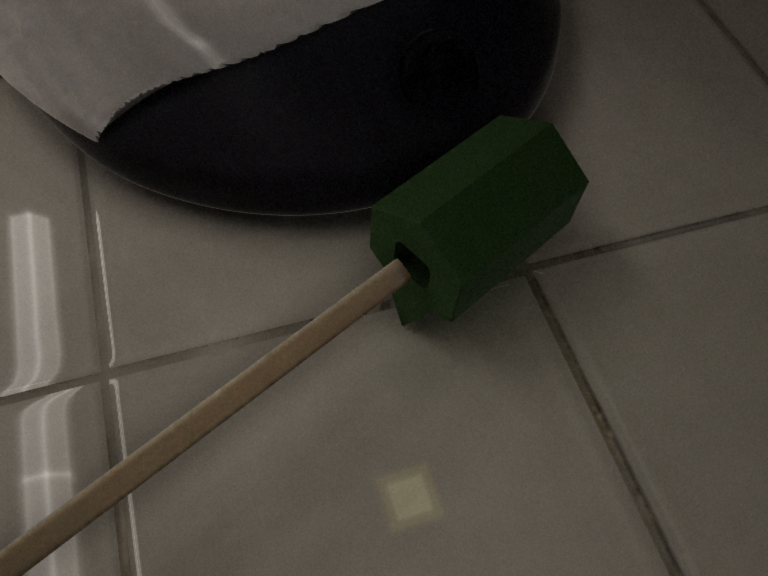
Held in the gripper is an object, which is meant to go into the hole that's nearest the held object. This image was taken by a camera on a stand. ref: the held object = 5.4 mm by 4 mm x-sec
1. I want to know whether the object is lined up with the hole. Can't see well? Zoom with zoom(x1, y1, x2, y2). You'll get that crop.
zoom(280, 190, 490, 400)
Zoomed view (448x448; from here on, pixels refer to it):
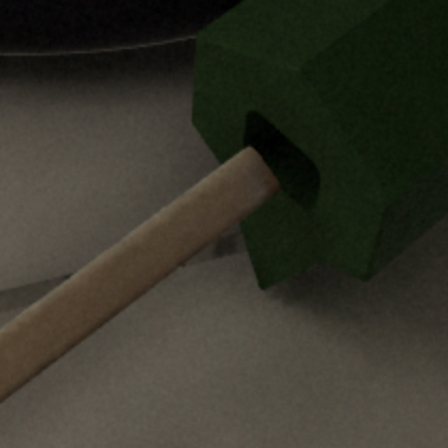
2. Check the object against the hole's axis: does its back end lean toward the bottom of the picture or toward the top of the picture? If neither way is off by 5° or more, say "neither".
neither
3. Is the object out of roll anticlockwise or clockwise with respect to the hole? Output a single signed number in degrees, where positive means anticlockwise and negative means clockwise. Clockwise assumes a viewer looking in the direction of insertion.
-26
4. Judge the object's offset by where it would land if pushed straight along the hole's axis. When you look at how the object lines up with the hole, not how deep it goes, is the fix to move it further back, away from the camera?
Yes
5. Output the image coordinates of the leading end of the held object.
(260, 171)
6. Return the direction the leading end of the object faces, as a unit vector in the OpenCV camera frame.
[0.73, -0.55, 0.41]
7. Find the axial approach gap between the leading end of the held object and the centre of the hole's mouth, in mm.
3.9 mm
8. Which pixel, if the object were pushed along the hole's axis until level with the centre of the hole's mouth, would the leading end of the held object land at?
(288, 149)
